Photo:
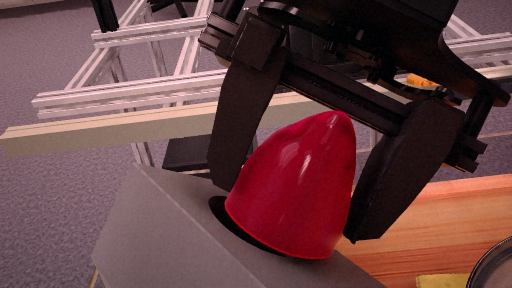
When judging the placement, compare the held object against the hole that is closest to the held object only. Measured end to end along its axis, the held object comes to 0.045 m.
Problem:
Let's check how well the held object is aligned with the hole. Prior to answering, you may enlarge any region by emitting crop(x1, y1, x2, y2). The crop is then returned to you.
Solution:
crop(170, 8, 450, 288)
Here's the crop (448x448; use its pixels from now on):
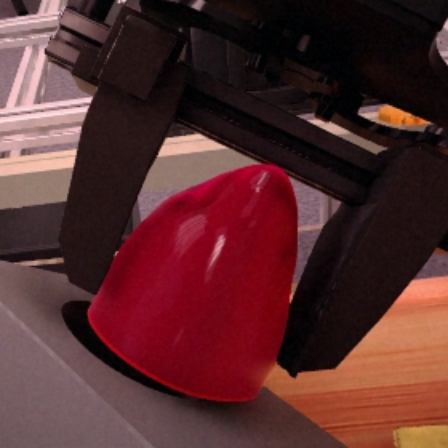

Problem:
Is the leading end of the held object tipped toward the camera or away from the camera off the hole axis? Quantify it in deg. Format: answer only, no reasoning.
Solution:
Away, 1 degree

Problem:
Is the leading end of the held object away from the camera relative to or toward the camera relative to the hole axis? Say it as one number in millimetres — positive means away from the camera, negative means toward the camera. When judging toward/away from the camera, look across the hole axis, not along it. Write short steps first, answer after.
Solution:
Leading end at (170, 351), hole at (149, 350)
Gap along the axis ≈ 2.2 mm
Pushed straight in, it lands at (166, 360)
Its miss has a component of 1.7 px toward the camera
Scale that way ≈ 1.28 px/mm
Offset = 1.7 / 1.28 = 1.3 mm
=> -1.3

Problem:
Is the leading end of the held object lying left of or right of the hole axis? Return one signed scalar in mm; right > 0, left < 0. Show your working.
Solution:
Leading end at (170, 351), hole at (149, 350)
Gap along the axis ≈ 2.2 mm
Pushed straight in, it lands at (166, 360)
Its miss has a component of 19.7 px right
Scale that way ≈ 4.65 px/mm
Offset = 19.7 / 4.65 = 4.2 mm
=> 4.2

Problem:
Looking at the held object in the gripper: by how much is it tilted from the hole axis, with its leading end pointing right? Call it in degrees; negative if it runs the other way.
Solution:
0
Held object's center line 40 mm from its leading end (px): (254, 184)
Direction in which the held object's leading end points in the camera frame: [-0.43, 0.89, 0.13]
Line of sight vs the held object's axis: 74 degrees
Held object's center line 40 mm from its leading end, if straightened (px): (252, 183)
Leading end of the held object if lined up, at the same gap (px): (153, 341)
